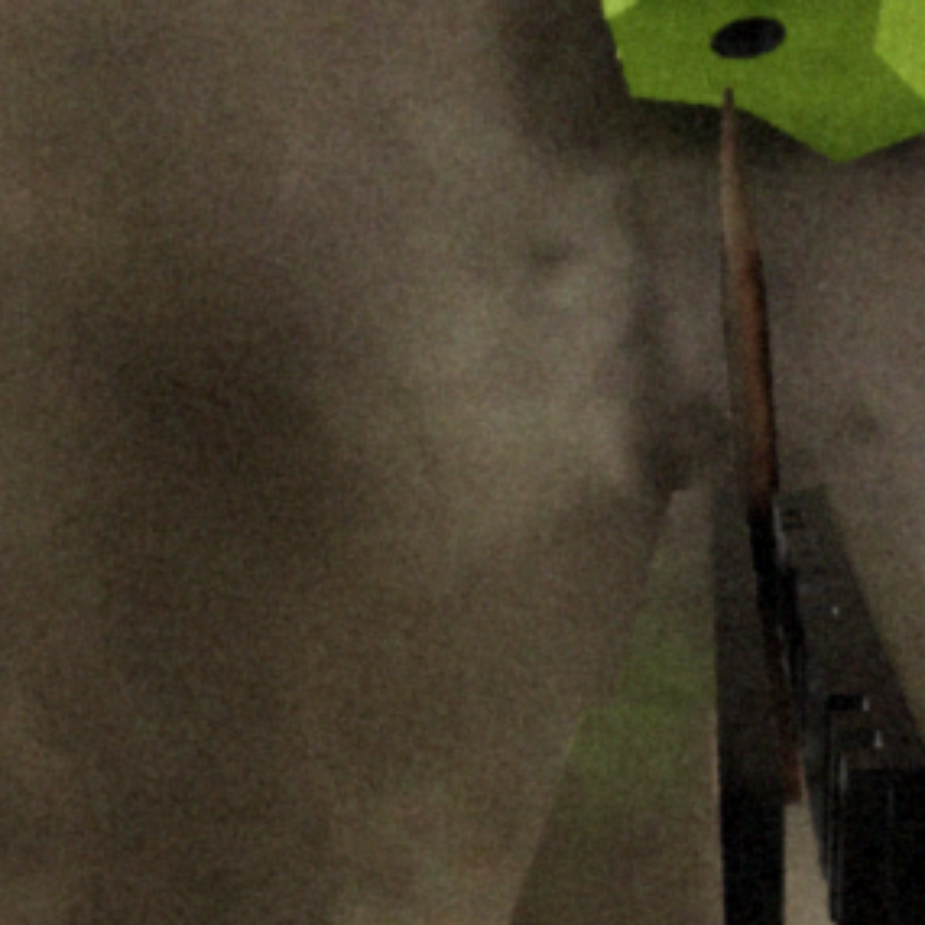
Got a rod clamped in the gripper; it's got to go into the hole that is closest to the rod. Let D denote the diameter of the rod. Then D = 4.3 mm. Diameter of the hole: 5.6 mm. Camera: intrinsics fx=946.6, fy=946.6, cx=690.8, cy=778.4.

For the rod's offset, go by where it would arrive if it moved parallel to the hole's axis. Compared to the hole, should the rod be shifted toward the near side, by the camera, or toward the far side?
Toward the near side, 1.9 mm.
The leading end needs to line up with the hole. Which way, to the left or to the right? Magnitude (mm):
Right, 2.1 mm
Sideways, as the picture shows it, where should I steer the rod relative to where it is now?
Further right
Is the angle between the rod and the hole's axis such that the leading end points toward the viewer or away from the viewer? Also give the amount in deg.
Away, 0.6°
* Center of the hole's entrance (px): (748, 38)
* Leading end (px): (727, 90)
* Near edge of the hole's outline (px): (747, 20)
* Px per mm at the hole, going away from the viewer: 6.3
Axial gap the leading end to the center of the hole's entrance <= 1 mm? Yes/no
No
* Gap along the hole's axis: 2.8 mm
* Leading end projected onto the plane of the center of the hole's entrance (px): (724, 54)
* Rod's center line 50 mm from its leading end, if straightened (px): (774, 653)
